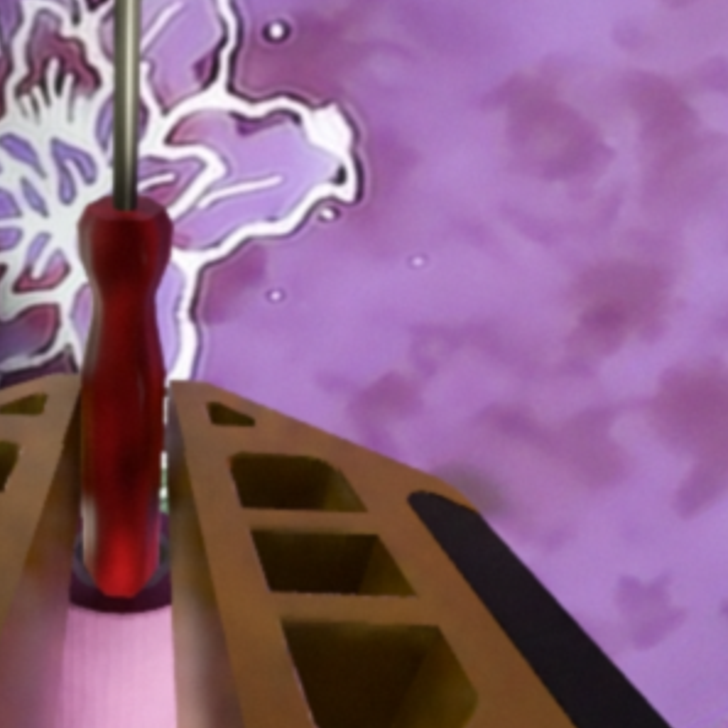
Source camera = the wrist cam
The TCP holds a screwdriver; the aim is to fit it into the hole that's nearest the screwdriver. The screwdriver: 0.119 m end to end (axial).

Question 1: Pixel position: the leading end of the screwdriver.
[120, 577]
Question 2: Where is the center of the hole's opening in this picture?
[120, 552]
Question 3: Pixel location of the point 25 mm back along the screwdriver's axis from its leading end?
[122, 440]
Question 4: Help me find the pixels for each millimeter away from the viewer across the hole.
4.0
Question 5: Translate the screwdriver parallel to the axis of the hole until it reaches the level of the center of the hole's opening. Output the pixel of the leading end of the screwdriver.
[120, 593]
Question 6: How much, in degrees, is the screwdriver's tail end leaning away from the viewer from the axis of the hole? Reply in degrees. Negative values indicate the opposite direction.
-11
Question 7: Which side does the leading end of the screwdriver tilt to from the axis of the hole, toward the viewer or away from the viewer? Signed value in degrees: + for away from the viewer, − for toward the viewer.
11
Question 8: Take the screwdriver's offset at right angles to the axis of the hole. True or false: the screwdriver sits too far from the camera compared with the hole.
False
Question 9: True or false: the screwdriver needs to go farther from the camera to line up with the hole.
True
